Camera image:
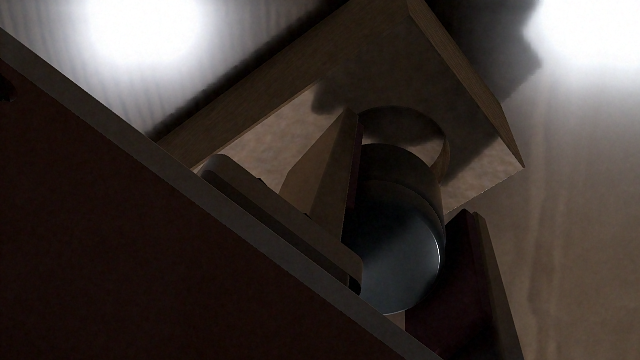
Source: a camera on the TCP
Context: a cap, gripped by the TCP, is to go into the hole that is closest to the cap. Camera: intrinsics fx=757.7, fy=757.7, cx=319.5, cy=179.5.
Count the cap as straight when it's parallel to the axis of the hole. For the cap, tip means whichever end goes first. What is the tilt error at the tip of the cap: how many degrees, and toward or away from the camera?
10° away from the camera
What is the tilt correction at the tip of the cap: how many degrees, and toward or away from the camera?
10° toward the camera
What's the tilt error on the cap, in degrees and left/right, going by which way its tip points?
4° right
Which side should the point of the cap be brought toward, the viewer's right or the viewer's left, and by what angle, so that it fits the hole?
The viewer's left, 4°
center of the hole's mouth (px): x=388, y=159
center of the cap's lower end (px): x=376, y=202
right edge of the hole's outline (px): x=449, y=152
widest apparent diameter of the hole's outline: 123 px
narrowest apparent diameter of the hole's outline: 102 px
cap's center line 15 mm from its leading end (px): x=375, y=232
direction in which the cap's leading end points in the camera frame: [0.09, -0.42, 0.90]
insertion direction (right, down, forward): [0.00, -0.57, 0.82]
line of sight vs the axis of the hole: 33°
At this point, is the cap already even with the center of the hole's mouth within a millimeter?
no
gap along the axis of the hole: 19.3 mm
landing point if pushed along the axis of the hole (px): x=372, y=159
